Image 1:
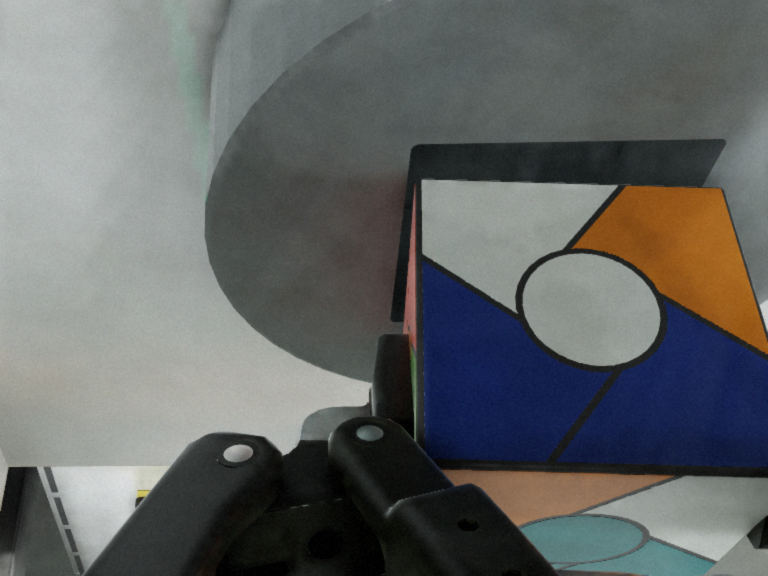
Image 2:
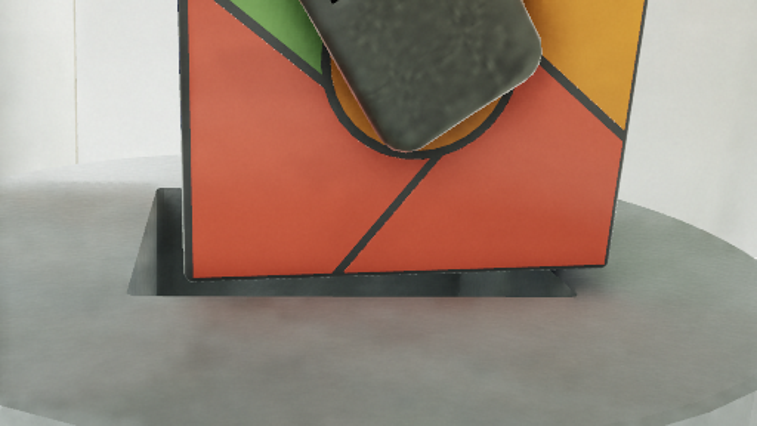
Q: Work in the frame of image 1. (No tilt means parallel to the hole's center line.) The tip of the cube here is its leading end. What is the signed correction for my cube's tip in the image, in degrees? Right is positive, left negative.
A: -5.0°
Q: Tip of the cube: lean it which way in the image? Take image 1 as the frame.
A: Left
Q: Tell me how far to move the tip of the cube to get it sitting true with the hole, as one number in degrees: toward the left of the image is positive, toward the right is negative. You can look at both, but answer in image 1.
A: 5.0°
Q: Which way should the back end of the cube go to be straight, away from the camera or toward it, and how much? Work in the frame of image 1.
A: Away from the camera, 3.5 degrees.
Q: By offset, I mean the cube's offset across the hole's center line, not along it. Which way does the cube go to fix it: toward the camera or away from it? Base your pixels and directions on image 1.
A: Toward the camera, 5.2 mm.
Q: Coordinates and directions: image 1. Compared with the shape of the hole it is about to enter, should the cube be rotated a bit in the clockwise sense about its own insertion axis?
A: Yes
